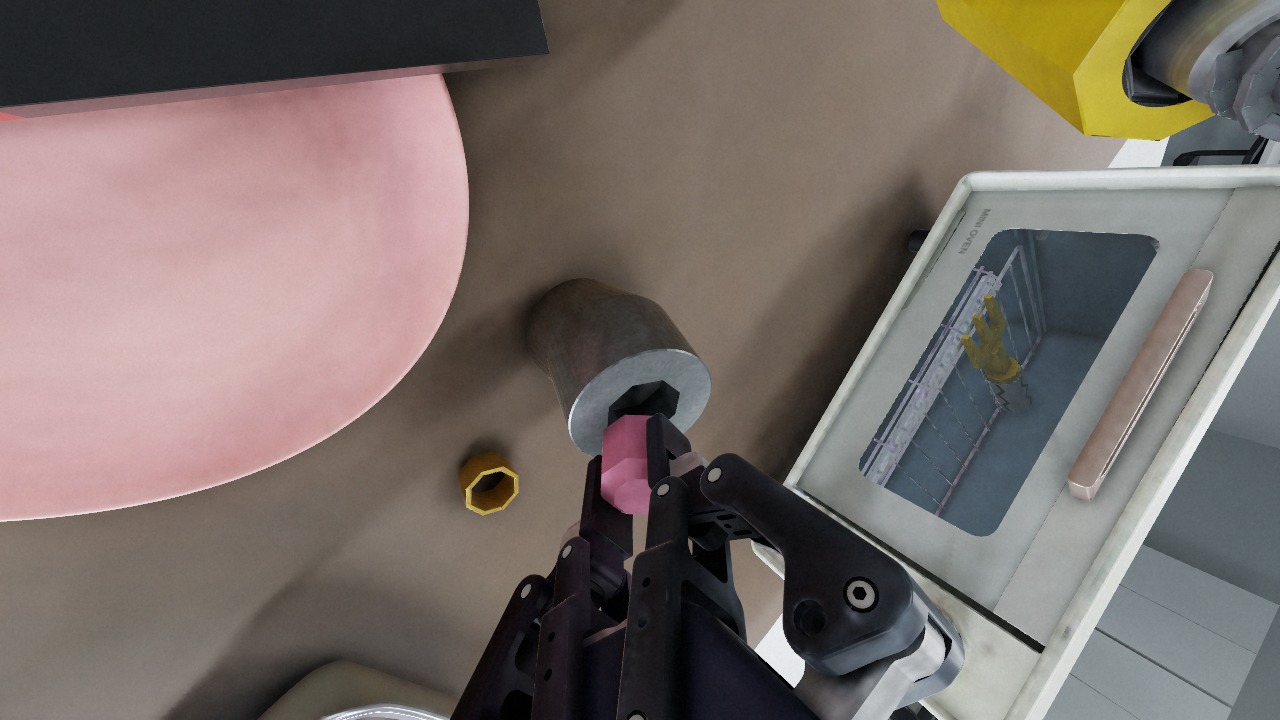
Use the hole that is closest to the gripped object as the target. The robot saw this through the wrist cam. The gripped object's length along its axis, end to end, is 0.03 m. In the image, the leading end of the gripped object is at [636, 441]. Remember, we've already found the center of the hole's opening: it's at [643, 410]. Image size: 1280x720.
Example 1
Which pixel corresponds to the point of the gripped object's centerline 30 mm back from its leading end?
[639, 497]
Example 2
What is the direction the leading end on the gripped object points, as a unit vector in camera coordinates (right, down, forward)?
[-0.05, -0.51, 0.86]
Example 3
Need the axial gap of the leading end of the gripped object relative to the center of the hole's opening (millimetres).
7.3 mm
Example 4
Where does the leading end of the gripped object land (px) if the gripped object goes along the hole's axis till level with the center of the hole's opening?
[630, 428]
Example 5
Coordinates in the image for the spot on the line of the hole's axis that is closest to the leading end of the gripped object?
[650, 423]
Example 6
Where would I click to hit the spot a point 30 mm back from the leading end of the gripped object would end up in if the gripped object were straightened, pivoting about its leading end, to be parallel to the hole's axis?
[664, 501]
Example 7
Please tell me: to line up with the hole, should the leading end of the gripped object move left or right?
Right
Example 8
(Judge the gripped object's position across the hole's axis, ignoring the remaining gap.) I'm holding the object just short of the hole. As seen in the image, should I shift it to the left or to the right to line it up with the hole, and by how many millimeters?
To the right, 8.6 mm
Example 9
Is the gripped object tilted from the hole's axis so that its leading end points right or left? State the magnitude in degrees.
Right, 13.9 deg
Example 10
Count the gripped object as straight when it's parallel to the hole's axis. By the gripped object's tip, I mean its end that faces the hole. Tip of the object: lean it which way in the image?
Left
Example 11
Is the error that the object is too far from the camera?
Yes
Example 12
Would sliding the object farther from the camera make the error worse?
Yes
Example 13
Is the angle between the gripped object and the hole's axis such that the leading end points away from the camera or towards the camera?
Away
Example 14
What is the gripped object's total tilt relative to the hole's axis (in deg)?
20.9 deg
